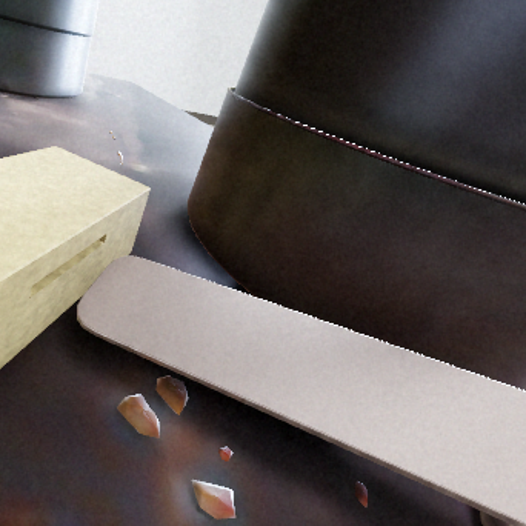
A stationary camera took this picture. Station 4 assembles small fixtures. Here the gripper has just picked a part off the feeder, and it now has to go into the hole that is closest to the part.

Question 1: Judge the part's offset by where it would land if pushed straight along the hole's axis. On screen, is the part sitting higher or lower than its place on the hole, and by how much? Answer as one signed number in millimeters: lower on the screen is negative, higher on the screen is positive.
-1.7 mm

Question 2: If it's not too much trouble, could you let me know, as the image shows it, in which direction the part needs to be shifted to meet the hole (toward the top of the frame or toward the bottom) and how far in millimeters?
Toward the top of the frame, 1.7 mm

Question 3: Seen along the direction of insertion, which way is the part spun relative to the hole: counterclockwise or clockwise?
It's spun counterclockwise.

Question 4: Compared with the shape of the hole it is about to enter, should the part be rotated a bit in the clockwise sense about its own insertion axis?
Yes

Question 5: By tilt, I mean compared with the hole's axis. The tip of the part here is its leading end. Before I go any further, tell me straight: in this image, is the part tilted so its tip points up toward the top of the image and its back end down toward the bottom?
No

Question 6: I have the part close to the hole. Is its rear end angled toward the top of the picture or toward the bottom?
Top

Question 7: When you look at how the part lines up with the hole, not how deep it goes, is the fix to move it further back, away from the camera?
No

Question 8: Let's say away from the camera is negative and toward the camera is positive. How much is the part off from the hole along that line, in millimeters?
-4.9 mm
